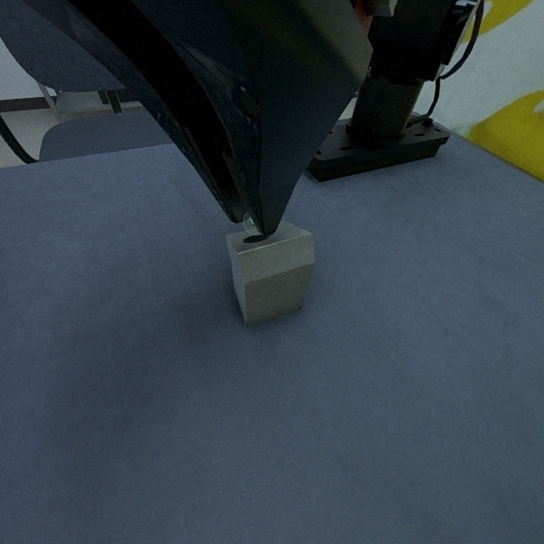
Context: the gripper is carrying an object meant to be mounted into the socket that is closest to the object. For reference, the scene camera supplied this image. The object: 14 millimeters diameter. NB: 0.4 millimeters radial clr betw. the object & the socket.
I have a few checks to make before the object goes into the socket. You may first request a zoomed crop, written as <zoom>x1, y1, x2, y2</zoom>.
<zoom>200, 180, 300, 280</zoom>
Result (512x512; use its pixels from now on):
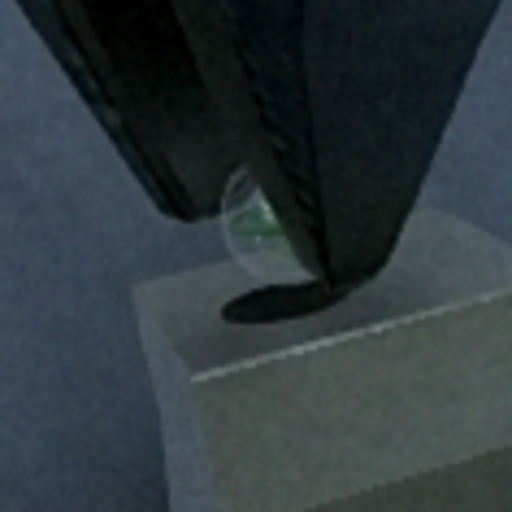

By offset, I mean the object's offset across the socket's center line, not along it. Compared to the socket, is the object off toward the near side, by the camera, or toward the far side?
Toward the near side, 2.6 mm.

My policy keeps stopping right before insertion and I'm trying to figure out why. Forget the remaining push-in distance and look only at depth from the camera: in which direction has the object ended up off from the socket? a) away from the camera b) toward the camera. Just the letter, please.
b

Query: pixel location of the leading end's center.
[300, 280]

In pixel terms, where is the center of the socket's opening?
[285, 300]

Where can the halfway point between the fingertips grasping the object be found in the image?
[242, 254]

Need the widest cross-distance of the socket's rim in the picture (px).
135 px

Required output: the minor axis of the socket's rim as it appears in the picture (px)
39 px

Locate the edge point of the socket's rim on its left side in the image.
[219, 313]

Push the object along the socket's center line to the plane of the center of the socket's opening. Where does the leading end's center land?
[304, 303]

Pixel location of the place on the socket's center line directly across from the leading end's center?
[280, 277]
